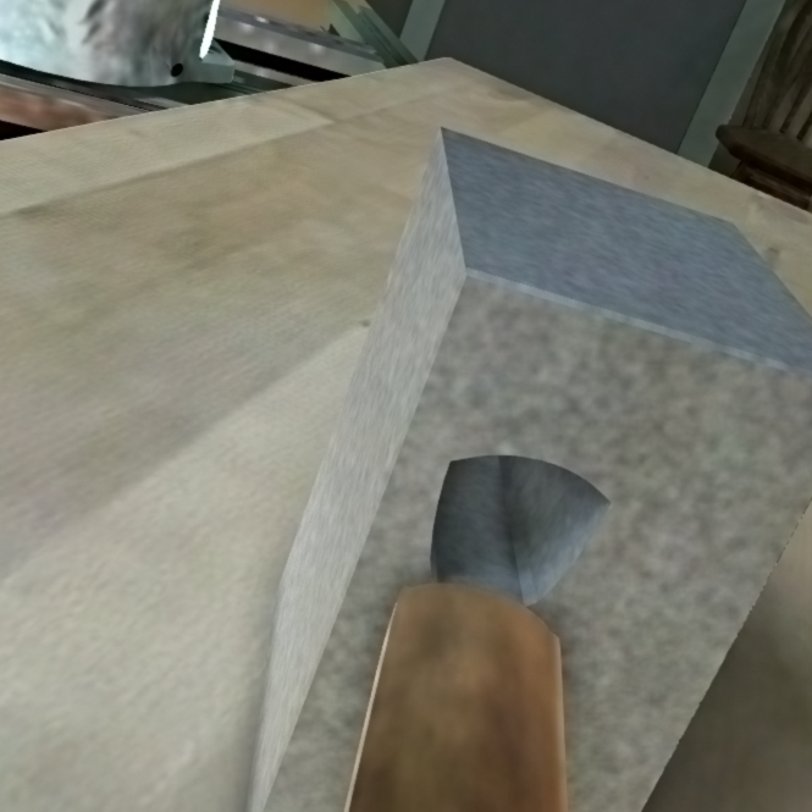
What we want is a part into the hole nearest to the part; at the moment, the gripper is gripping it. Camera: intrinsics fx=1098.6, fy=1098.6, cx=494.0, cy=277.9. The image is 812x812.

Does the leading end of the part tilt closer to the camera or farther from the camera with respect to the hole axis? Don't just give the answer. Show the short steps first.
If it were straight, the part would be seen about 42° from end-on
It's seen about 41° from end-on
Its tail end leans 42 - 41 = 1° closer to the camera, so its leading end points farther from the camera
Final answer: farther
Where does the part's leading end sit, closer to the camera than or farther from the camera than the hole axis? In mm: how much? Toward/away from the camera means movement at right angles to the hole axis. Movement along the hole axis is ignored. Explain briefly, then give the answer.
Leading end at (460, 654), hole at (511, 530)
Gap along the axis ≈ 11.8 mm
Pushed straight in, it lands at (451, 557)
Its miss has a component of 18.2 px farther from the camera
Scale that way ≈ 9.52 px/mm
Offset = 18.2 / 9.52 = 1.9 mm
Final answer: farther, 1.9 mm
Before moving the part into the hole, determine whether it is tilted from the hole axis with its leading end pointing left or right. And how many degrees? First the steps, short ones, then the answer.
Leading end at (460, 654)
10 mm back along its center line: (448, 756)
If it were straight, that would be at (469, 758)
The difference has a component of 19.9 px left
At about 14.73 px/mm, that's 19.9 / 14.73 = 1.4 mm
Its tail end leans asin(1.4 / 10) = 8° that way, so its leading end points right
Final answer: right, 8 degrees
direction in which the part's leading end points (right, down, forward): [0.05, -0.37, 0.93]
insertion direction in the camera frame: [-0.09, -0.39, 0.91]
